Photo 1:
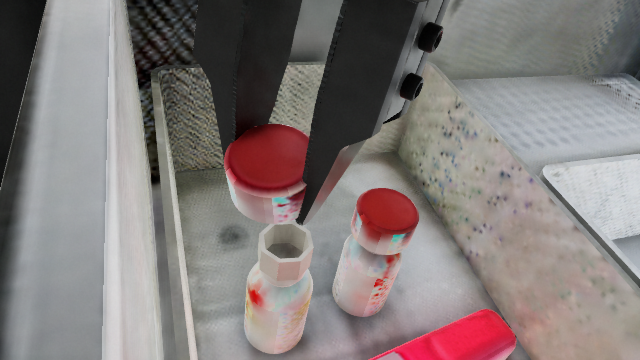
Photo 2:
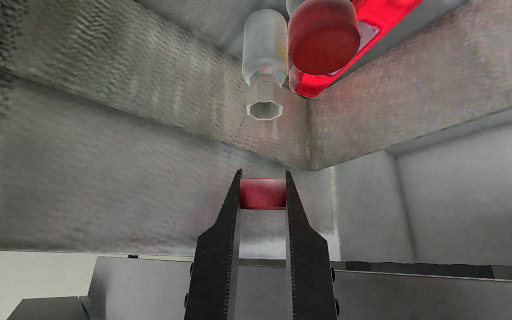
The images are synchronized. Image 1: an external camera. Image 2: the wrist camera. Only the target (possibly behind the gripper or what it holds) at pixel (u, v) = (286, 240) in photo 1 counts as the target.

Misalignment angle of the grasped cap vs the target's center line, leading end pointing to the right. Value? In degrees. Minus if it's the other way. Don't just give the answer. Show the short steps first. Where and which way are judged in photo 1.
Leading end at [274, 187]
10 mm back along its center line: [272, 163]
If it were straight, that would be at [278, 158]
The difference has a component of 4.4 px to the left
At about 4.13 px/mm, that's 4.4 / 4.13 = 1.1 mm
Its back end leans asin(1.1 / 10) = 6° that way, so its leading end points to the right
Answer: 6
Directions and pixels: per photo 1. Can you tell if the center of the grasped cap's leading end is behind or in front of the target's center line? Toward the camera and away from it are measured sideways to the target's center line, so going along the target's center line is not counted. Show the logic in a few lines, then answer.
Photo 1: leading end at [274, 187], target at [286, 240]
Photo 2: leading end at [263, 180], target at [264, 110]
Let g be the gap along the axis, d the offset away from photo 1's camera, and s the offset to the right in photo 1
s ≈ -5.2 mm
In photo 1 it looks 13.1 mm out along the axis: 0.64 g + 0.77 d + 0.02 s = 13.1
In photo 2 it looks 31.1 mm out along the axis: 0.83 g - 0.47 d - 0.3 s = 31.1
Solving: g = 30.8 mm, d = -8.5 mm
Answer: In front
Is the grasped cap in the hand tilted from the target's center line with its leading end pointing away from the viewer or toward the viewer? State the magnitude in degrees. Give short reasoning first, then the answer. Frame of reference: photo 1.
If it were straight, the grasped cap would be seen about 46° from end-on
It's seen about 36° from end-on
Its back end leans 46 - 36 = 10° toward the viewer, so its leading end points away from the viewer
Answer: 10 deg away
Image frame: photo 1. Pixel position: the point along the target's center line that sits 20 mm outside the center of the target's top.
[292, 196]
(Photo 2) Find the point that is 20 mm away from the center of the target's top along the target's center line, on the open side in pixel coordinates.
[263, 149]
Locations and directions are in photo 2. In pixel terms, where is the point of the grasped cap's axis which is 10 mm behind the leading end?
[263, 202]
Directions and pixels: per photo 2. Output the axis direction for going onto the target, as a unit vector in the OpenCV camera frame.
[0.03, -0.92, 0.38]
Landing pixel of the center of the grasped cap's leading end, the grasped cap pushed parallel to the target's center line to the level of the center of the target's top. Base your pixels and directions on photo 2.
[264, 121]
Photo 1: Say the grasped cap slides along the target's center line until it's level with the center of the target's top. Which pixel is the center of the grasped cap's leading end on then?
[266, 259]
